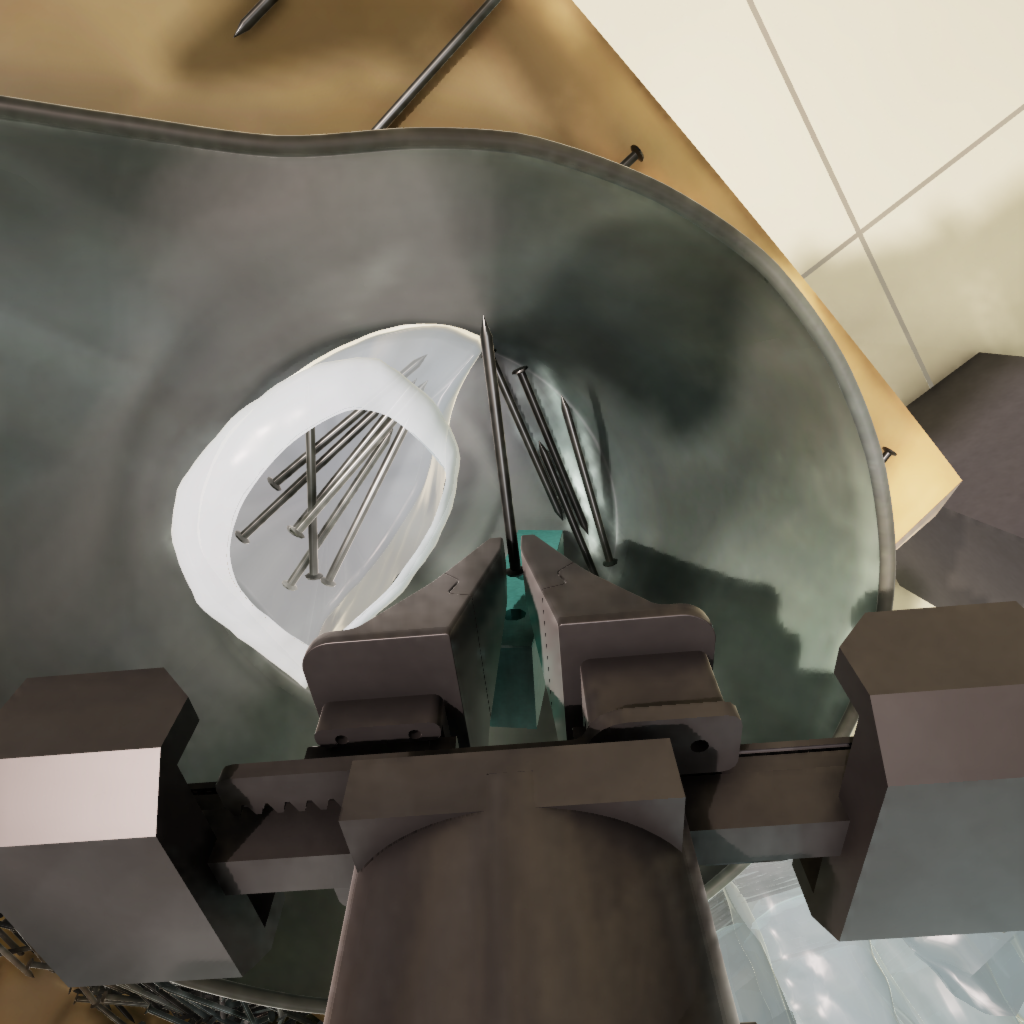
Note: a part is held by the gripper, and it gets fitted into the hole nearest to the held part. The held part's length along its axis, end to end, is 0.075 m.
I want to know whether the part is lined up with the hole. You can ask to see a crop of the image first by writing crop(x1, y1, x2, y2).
crop(400, 480, 600, 680)
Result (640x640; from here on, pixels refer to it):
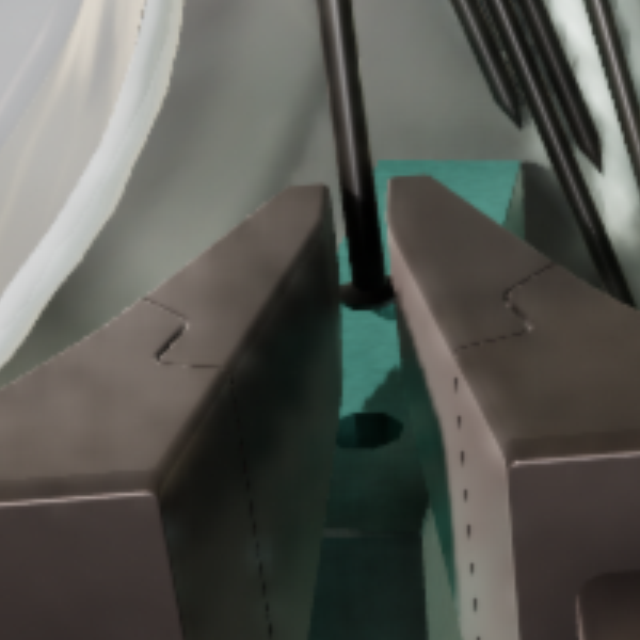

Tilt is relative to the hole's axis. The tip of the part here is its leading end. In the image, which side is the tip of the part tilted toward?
Right

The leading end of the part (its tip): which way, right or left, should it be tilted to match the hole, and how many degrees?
Left, 3.2°

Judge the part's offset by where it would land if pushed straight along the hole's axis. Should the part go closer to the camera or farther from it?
Closer

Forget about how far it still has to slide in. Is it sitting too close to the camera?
No
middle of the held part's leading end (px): (371, 298)
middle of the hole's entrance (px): (363, 430)
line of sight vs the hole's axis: 62.5°
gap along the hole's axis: 13 mm
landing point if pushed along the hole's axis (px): (379, 421)
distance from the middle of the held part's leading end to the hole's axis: 2 mm
